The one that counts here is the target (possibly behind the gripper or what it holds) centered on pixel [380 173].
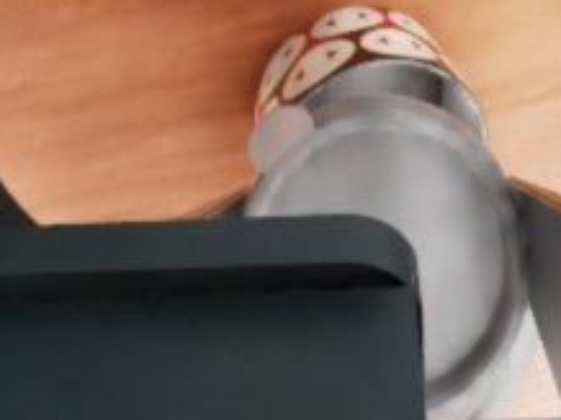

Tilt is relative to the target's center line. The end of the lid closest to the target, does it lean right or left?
It leans right.
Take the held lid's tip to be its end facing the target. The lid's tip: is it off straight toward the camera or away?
Away, by 14°.
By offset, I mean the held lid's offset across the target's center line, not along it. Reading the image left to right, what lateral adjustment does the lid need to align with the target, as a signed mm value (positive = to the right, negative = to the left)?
+4.6 mm
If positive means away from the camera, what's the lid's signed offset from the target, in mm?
+5.9 mm
